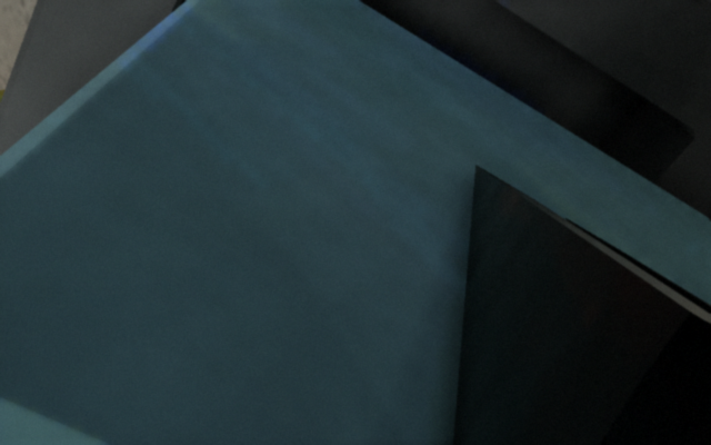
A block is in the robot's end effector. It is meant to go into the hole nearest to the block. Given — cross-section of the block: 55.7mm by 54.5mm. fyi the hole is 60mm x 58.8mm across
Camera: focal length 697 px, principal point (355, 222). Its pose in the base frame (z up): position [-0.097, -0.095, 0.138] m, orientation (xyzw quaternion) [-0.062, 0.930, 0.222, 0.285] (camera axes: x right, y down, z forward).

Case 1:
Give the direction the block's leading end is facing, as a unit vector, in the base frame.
[0.51, -0.06, -0.86]
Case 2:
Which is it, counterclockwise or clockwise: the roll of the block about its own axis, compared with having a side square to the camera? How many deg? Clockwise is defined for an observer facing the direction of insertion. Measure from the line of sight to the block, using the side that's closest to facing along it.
clockwise, 27.0°
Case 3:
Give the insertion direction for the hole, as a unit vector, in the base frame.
[0.59, -0.09, -0.80]
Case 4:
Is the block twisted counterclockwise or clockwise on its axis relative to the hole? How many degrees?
counterclockwise, 0.5°
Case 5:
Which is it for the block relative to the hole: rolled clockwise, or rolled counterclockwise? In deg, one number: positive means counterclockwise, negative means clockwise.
0.5
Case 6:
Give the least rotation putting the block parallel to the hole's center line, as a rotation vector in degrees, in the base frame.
[-2, -6, -1]
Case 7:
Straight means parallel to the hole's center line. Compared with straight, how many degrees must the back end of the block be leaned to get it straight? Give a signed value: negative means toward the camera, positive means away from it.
+2.3°
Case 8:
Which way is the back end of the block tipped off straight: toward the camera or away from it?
The back end is tipped toward the camera.
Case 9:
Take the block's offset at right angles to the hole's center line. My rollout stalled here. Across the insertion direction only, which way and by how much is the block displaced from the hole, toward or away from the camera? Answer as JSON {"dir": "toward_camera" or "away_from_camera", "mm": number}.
{"dir": "away_from_camera", "mm": 4.3}
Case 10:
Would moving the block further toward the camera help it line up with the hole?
Yes
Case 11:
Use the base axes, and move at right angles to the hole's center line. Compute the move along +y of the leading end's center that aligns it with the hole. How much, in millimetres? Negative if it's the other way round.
-4.2
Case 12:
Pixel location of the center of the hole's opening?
(360, 210)
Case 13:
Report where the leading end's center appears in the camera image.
(365, 275)
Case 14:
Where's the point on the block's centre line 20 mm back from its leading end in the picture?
(355, 395)
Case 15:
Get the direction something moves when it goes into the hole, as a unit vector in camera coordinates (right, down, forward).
[-0.04, -0.53, 0.85]
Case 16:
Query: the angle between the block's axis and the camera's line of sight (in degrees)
34.4°
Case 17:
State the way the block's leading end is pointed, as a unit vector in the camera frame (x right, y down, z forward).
[0.06, -0.50, 0.86]
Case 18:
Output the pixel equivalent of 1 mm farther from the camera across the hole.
6.8
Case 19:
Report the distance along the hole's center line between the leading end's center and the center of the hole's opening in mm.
8.0 mm
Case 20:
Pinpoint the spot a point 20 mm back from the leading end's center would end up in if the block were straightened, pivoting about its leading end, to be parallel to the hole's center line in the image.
(376, 400)
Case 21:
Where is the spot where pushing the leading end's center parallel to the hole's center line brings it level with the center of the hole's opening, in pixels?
(361, 238)
